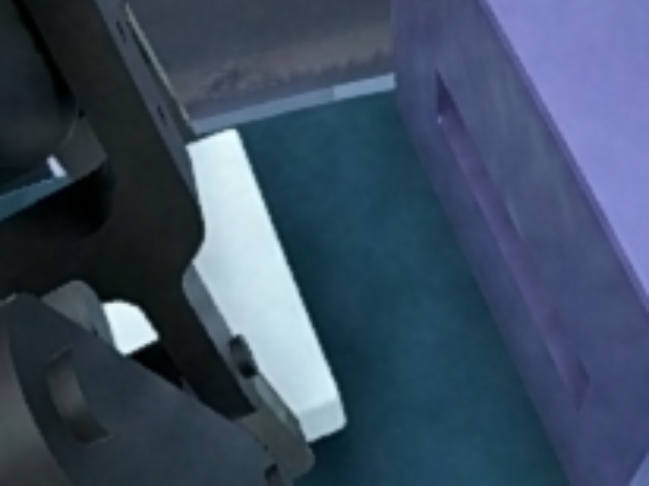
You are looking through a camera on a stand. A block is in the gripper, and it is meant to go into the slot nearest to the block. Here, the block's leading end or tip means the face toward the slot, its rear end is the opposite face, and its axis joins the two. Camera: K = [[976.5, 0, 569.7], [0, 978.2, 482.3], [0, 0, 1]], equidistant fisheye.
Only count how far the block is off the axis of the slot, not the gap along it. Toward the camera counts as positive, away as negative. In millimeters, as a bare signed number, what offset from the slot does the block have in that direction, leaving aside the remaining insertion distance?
-23.0
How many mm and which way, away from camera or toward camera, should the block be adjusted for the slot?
23.0 mm toward the camera.
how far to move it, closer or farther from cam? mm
closer, 23.0 mm
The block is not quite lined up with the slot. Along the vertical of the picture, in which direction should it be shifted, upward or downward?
Downward
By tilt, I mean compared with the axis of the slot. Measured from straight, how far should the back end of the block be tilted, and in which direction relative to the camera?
2°, away from the camera
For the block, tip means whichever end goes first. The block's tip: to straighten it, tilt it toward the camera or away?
Toward, by 2°.
